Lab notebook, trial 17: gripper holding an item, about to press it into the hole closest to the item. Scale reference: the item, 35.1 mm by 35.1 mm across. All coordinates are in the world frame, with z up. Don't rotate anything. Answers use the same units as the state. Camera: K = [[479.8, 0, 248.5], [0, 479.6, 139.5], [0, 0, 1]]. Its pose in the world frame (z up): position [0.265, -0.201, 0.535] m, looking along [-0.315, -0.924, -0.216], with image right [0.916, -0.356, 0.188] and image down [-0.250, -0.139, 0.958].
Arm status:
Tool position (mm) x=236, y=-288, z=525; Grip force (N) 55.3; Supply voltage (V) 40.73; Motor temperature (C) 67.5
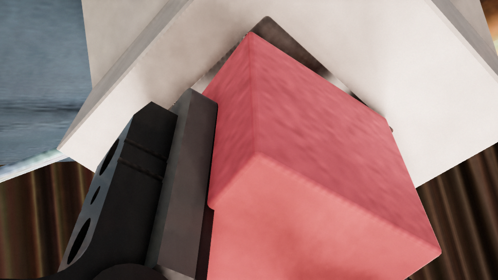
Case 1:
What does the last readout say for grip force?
55.3 N
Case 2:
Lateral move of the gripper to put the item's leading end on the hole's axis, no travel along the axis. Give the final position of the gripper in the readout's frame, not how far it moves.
x=236, y=-288, z=525
